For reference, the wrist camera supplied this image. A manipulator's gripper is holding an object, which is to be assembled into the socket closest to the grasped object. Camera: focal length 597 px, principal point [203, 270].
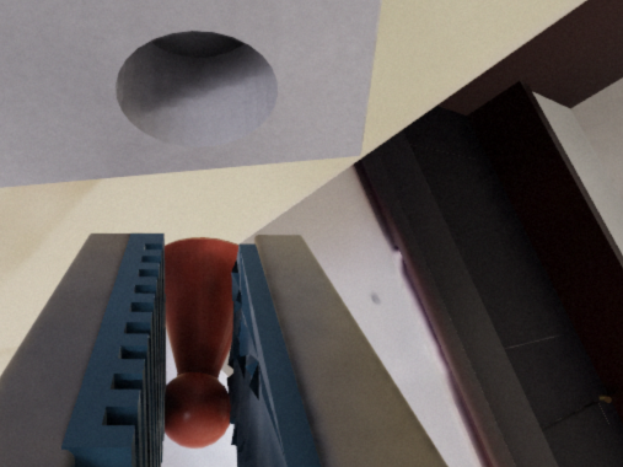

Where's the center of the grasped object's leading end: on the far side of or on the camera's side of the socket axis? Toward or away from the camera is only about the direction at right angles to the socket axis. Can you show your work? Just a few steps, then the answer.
Leading end at [206, 266], socket at [196, 96]
Gap along the axis ≈ 9.2 mm
Pushed straight in, it lands at [206, 213]
Its miss has a component of 114.9 px away from the camera
Scale that way ≈ 4.51 px/mm
Offset = 114.9 / 4.51 = 25.5 mm
So: far side
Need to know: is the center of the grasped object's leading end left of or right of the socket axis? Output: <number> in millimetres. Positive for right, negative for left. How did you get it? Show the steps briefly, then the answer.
Leading end at [206, 266], socket at [196, 96]
Gap along the axis ≈ 9.2 mm
Pushed straight in, it lands at [206, 213]
Its miss has a component of 10.3 px right
Scale that way ≈ 7.4 px/mm
Offset = 10.3 / 7.4 = 1.4 mm
So: 1.4
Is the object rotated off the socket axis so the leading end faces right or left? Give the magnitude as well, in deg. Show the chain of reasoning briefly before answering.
Leading end at [206, 266]
20 mm back along its center line: [195, 398]
If it were straight, that would be at [206, 401]
The difference has a component of 10.6 px left
At about 7.6 px/mm, that's 10.6 / 7.6 = 1.4 mm
Its rear end leans asin(1.4 / 20) = 4° that way, so its leading end points right
So: 4° right
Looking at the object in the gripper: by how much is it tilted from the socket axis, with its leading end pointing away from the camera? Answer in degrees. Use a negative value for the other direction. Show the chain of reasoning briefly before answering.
Leading end at [206, 266]
20 mm back along its center line: [195, 398]
If it were straight, that would be at [206, 401]
The difference has a component of 2.1 px towards the camera
At about 1.94 px/mm, that's 2.1 / 1.94 = 1.1 mm
Its rear end leans asin(1.1 / 20) = 3° that way, so its leading end points away from the camera
So: 3
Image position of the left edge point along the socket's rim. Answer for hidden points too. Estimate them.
[116, 95]
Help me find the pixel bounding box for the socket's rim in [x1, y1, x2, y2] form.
[116, 31, 277, 147]
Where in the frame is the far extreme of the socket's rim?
[197, 147]
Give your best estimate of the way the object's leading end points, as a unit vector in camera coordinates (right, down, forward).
[0.07, -0.87, 0.49]
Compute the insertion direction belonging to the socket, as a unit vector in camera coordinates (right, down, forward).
[0.00, -0.89, 0.45]
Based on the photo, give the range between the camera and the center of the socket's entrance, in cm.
7.2 cm
